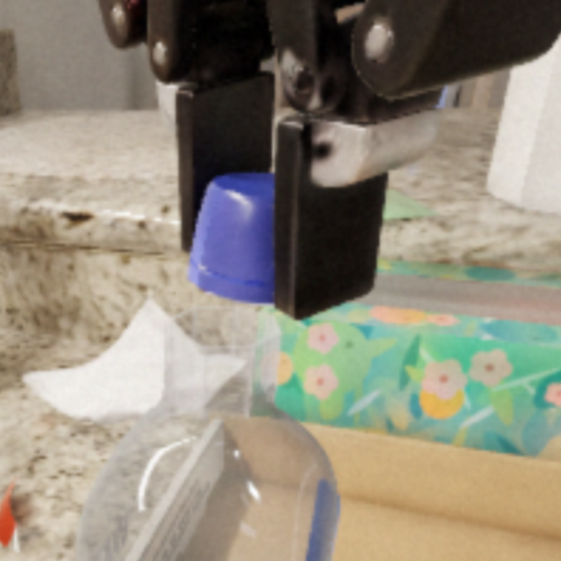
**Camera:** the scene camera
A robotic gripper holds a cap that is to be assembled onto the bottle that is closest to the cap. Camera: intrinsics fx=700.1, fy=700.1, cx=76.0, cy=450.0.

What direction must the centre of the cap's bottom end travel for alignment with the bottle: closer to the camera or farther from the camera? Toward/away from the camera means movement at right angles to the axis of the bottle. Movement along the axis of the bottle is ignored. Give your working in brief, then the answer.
Lower end at [256, 282], bottle at [221, 325]
Gap along the axis ≈ 5.4 mm
Pushed straight on, it lands at [255, 305]
Its miss has a component of 21.2 px farther from the camera
Scale that way ≈ 1.67 px/mm
Offset = 21.2 / 1.67 = 12.7 mm
Answer: closer

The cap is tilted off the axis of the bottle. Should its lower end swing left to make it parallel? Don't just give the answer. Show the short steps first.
Lower end at [256, 282]
20 mm back along its center line: [271, 192]
If it were straight, that would be at [263, 192]
The difference has a component of 7.7 px right
At about 4.84 px/mm, that's 7.7 / 4.84 = 1.6 mm
Its tail end leans asin(1.6 / 20) = 5° that way, so its lower end points left
Answer: no

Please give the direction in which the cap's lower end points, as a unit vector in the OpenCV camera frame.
[-0.02, 0.84, 0.54]

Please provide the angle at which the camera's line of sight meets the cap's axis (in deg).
71°
